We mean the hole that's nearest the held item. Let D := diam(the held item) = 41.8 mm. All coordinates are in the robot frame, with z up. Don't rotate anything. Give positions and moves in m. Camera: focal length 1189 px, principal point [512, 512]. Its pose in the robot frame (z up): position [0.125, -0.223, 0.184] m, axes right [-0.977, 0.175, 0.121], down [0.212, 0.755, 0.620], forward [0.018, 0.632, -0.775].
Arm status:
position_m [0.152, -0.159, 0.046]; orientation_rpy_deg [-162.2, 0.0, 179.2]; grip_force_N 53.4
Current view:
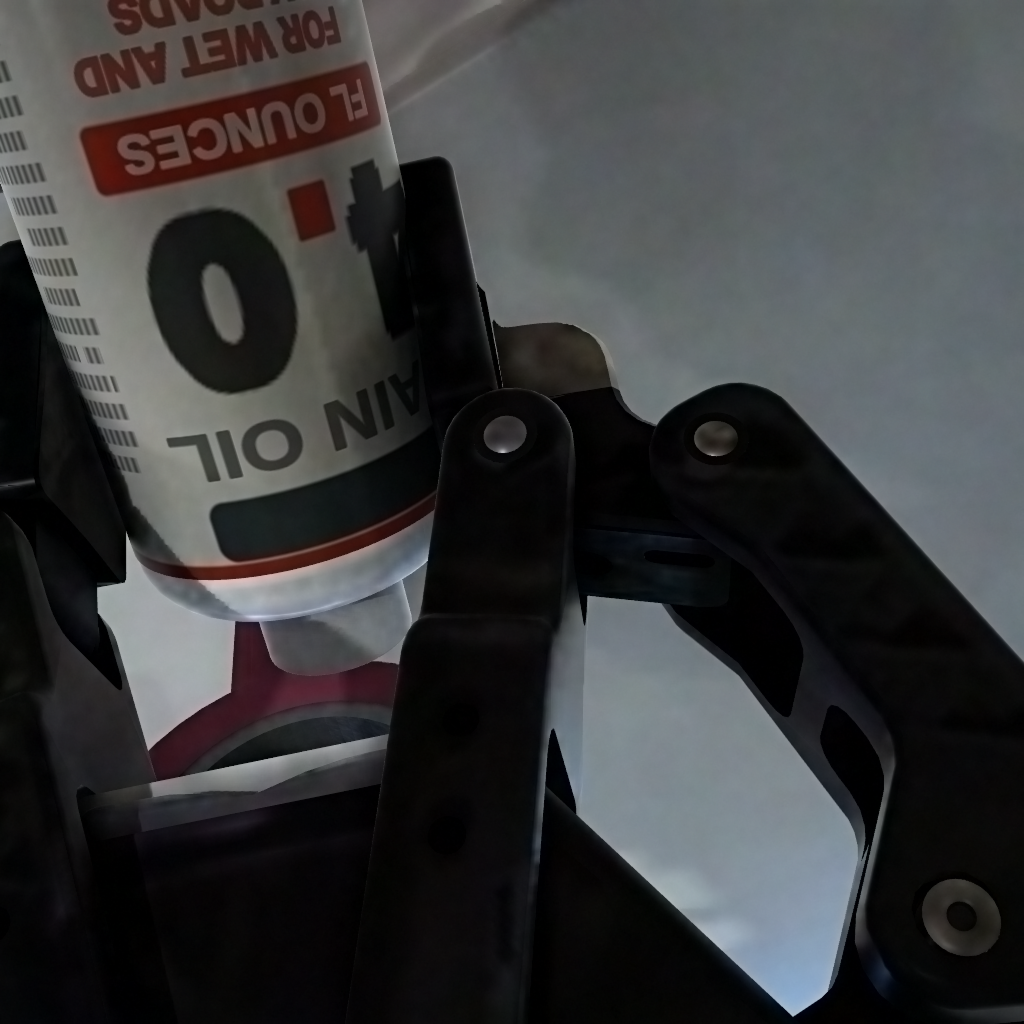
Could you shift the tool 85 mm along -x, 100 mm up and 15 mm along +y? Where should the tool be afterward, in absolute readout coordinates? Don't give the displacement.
[0.067, -0.144, 0.146]
